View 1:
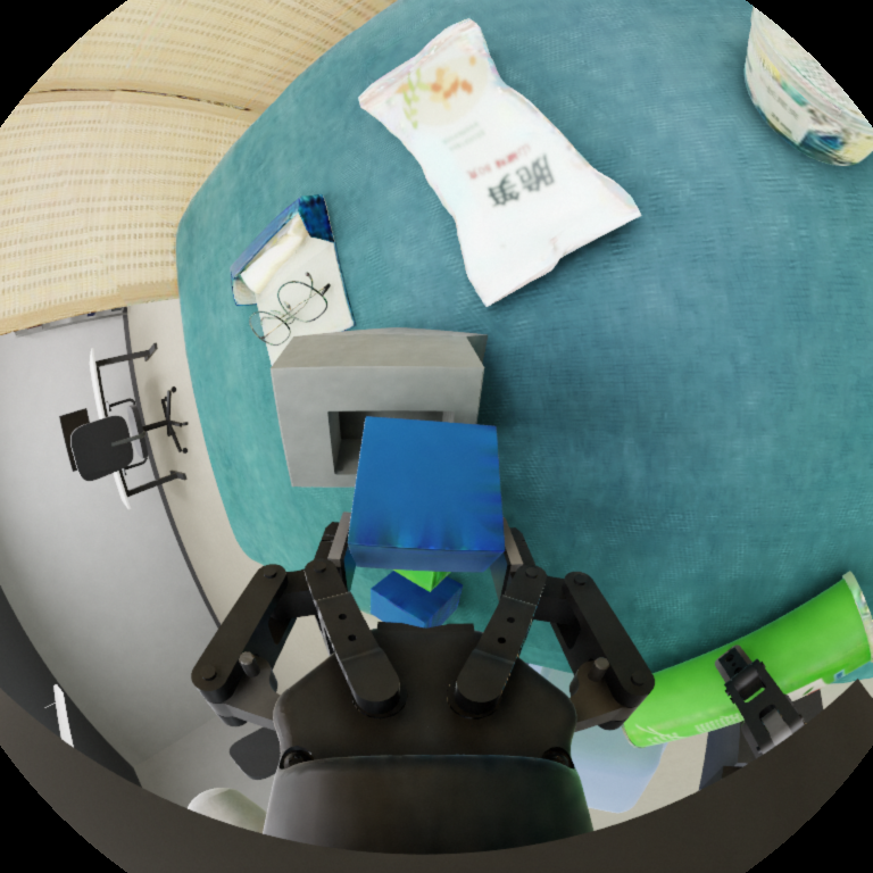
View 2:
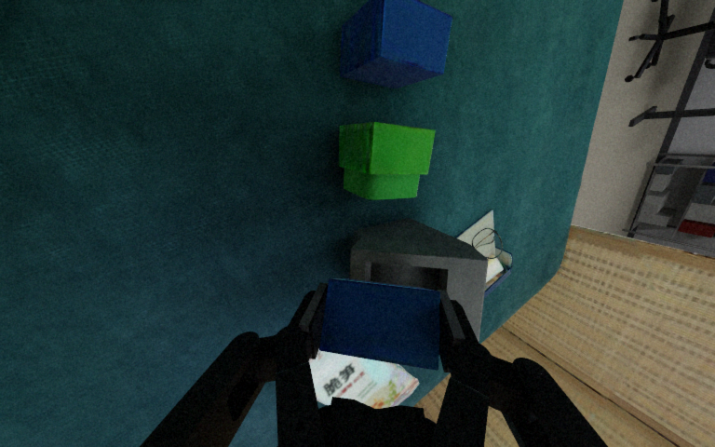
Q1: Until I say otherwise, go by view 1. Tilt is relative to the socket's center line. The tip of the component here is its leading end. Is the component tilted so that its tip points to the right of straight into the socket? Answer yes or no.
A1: yes

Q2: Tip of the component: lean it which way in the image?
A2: Left

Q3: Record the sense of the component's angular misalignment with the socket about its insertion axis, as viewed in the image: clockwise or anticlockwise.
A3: clockwise

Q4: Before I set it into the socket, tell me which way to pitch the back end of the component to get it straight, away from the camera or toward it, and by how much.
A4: Toward the camera by 22.0°

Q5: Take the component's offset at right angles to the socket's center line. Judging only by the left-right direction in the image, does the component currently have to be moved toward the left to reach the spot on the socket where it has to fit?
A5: Yes

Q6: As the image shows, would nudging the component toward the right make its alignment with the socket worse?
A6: Yes

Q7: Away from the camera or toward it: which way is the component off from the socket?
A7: toward

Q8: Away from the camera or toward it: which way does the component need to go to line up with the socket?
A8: away

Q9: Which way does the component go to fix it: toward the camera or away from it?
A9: Away from the camera, 8.8 mm.
